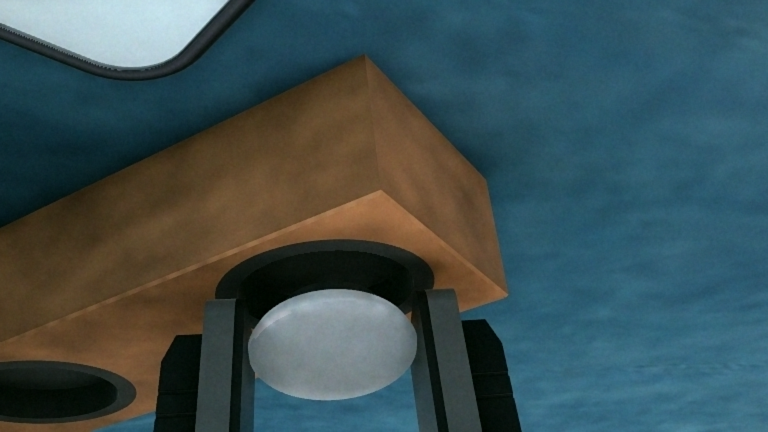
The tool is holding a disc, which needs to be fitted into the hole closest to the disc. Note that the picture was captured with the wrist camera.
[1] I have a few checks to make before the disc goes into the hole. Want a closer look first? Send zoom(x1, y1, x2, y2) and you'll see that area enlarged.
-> zoom(120, 42, 510, 432)
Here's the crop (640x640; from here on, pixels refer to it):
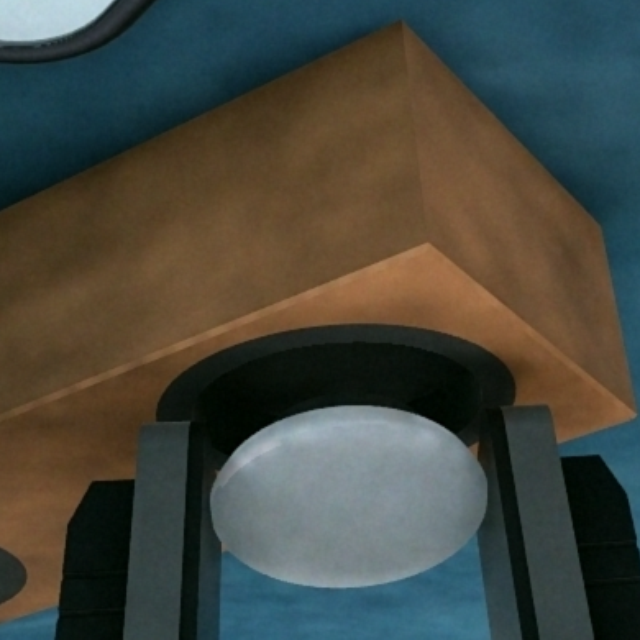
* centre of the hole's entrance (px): (338, 411)
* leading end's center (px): (346, 448)
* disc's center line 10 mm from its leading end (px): (351, 524)
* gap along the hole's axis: 5 mm
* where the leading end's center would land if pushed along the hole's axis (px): (343, 404)

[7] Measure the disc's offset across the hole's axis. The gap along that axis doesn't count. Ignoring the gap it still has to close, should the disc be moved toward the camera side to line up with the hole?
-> No

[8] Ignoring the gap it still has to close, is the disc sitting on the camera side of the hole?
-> Yes

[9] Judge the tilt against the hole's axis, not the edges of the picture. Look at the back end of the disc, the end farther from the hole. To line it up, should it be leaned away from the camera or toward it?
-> Away

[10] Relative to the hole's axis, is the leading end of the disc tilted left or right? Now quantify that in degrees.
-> 1° right
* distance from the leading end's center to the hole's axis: 2 mm
